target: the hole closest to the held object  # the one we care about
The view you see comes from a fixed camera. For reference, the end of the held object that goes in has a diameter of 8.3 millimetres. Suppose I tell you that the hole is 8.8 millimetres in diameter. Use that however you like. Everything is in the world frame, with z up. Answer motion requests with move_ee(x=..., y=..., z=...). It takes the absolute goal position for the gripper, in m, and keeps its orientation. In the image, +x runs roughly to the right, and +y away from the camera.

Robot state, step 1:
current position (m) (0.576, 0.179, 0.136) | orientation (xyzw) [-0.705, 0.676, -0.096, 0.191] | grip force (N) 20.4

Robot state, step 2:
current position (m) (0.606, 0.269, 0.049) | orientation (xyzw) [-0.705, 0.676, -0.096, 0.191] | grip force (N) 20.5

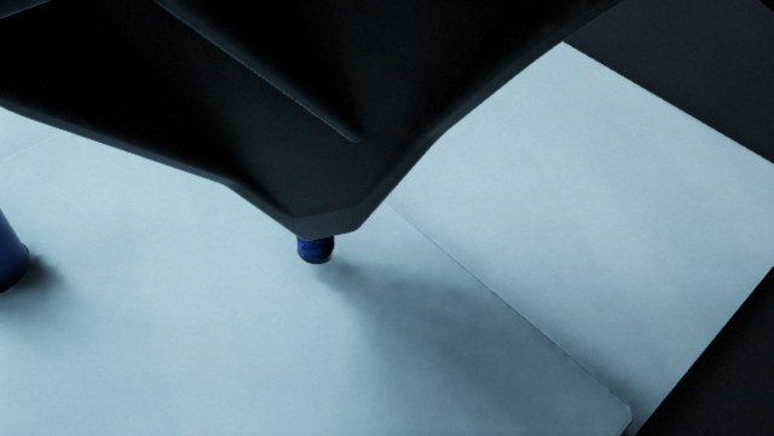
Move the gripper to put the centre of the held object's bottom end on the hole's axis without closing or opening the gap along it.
move_ee(x=0.606, y=0.273, z=0.049)
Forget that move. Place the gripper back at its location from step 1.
move_ee(x=0.576, y=0.179, z=0.136)
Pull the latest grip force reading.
20.5 N
